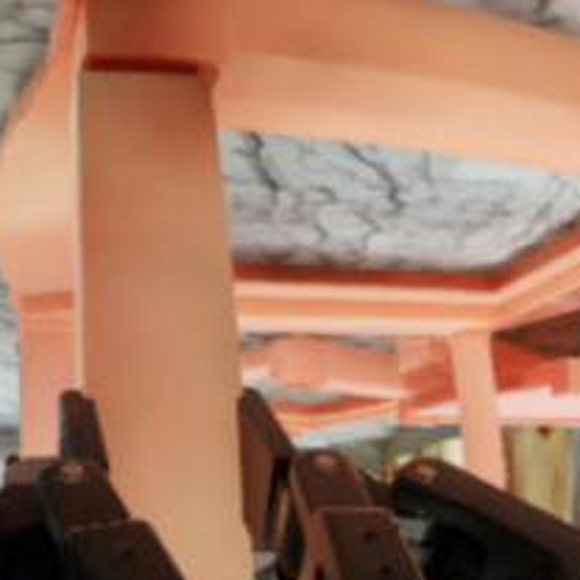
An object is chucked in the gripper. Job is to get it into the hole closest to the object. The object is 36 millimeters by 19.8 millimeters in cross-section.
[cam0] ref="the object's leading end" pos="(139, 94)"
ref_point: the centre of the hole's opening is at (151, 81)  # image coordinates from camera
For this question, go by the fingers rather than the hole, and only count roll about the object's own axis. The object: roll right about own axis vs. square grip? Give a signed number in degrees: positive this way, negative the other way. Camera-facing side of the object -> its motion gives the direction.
0
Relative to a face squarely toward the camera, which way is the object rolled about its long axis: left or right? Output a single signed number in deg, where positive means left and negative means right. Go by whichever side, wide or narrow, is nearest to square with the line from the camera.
-10
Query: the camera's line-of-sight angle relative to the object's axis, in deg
55 deg
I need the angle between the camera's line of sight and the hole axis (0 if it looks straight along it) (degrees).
56 deg
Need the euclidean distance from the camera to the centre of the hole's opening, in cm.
21.1 cm
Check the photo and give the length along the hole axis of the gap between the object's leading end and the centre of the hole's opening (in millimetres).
5.1 mm
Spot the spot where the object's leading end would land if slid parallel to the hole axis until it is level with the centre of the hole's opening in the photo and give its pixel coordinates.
(138, 79)
